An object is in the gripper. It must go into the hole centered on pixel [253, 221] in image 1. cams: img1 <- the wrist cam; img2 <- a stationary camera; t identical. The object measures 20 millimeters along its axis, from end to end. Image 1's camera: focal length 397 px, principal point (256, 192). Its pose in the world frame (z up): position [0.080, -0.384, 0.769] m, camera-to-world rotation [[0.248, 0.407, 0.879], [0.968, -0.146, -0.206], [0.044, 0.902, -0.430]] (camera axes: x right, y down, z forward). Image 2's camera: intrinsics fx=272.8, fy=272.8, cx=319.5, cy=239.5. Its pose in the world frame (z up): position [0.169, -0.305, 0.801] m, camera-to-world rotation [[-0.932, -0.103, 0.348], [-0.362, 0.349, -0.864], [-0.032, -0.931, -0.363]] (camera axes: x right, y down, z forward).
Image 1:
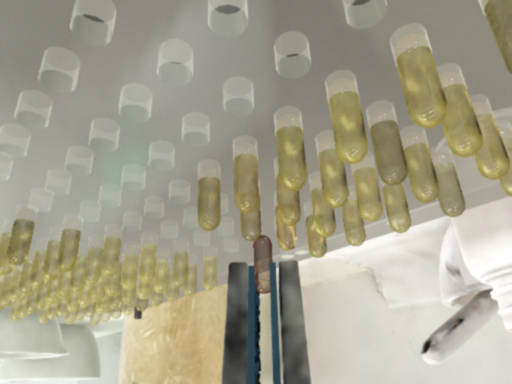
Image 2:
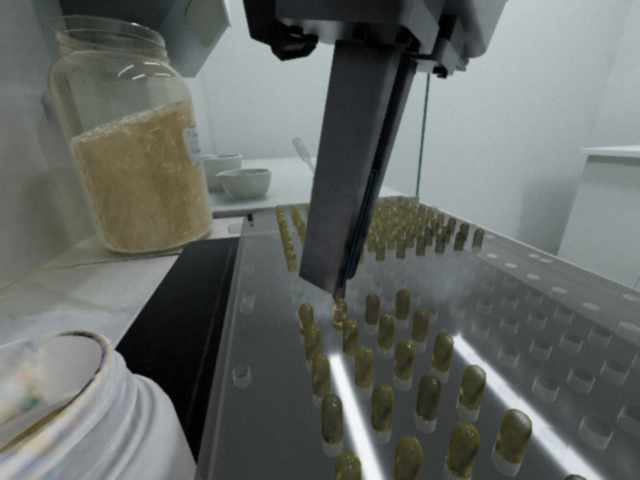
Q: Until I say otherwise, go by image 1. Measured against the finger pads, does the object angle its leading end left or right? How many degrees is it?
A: left, 1°
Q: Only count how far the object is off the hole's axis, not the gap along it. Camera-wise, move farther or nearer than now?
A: Farther
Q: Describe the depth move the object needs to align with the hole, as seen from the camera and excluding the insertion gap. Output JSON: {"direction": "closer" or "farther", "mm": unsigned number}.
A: {"direction": "farther", "mm": 6}
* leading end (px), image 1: (262, 235)
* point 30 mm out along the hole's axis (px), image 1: (256, 308)
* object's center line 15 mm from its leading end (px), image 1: (264, 279)
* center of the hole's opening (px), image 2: (332, 306)
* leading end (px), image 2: (338, 300)
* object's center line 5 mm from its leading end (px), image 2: (338, 291)
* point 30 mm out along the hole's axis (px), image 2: (331, 253)
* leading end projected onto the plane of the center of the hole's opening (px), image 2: (338, 313)
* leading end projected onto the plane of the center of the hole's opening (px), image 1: (261, 215)
